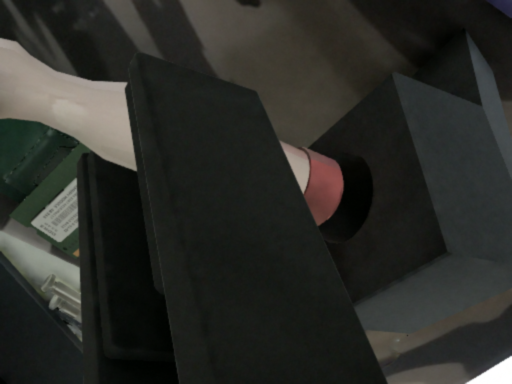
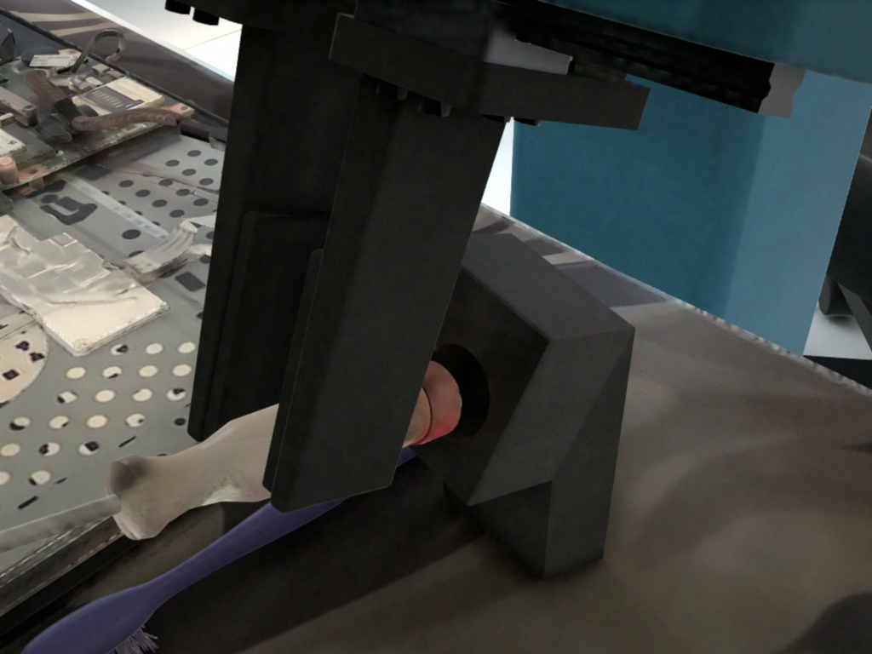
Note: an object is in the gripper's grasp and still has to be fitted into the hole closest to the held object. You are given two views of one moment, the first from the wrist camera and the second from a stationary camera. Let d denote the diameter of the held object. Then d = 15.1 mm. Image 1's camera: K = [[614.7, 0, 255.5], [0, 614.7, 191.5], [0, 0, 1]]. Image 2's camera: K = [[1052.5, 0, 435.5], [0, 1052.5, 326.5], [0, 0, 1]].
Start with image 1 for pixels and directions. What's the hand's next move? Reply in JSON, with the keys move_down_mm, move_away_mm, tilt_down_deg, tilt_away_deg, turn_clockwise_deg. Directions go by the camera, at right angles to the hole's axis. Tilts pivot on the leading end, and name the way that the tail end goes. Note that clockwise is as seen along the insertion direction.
{"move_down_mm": -0.2, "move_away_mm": -0.2, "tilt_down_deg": 6, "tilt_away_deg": -5, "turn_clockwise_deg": 0}

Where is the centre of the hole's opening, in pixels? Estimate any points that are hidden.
[340, 197]

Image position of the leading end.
[325, 194]

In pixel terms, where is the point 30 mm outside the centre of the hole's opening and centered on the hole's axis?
[216, 168]

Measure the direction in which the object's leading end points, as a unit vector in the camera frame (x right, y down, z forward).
[0.85, 0.28, 0.45]

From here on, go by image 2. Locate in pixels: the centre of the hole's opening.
[451, 392]

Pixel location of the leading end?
[439, 395]

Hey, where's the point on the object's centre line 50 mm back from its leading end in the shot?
[220, 468]

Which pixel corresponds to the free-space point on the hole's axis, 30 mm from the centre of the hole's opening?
[338, 414]

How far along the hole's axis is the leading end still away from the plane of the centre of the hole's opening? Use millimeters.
3.8 mm

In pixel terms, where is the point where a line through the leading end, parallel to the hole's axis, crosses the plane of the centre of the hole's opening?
[452, 393]

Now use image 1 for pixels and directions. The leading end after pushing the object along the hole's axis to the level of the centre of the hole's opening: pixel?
[339, 197]

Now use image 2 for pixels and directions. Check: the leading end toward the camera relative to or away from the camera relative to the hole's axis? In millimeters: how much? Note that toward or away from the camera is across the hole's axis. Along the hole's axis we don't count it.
toward, 0.2 mm

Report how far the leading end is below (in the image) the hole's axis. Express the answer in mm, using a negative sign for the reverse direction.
0.2
